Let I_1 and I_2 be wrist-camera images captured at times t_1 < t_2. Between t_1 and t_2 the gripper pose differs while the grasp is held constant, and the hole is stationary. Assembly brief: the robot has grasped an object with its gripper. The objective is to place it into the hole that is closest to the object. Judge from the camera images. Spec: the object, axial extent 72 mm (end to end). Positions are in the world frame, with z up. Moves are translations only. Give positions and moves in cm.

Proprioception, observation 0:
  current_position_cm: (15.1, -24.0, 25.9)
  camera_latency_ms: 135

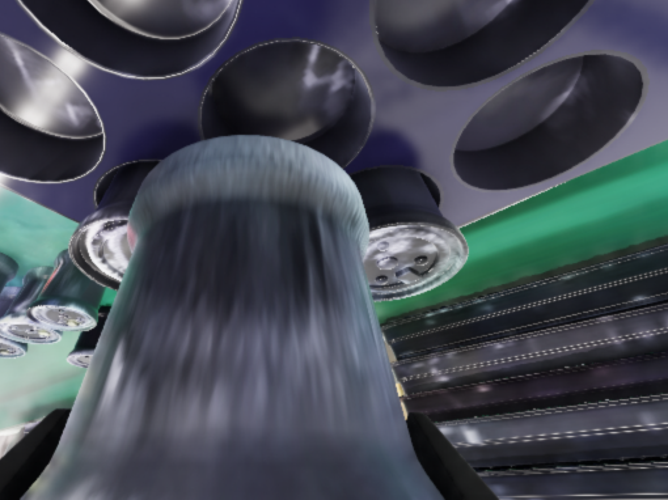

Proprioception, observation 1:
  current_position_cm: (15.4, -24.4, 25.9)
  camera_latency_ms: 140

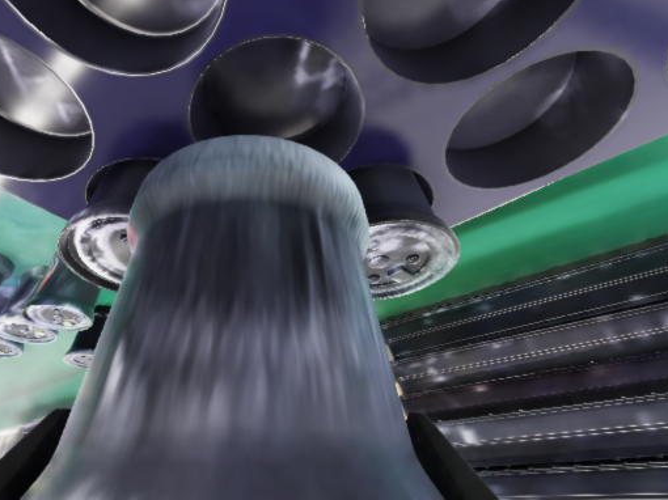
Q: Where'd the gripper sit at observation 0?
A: (15.1, -24.0, 25.9)
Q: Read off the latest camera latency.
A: 140 ms
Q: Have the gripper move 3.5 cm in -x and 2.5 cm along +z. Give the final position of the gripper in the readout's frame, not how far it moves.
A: (11.9, -24.4, 28.4)
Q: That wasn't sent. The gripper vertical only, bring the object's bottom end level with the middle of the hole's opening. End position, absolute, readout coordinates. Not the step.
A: (15.4, -24.4, 20.8)
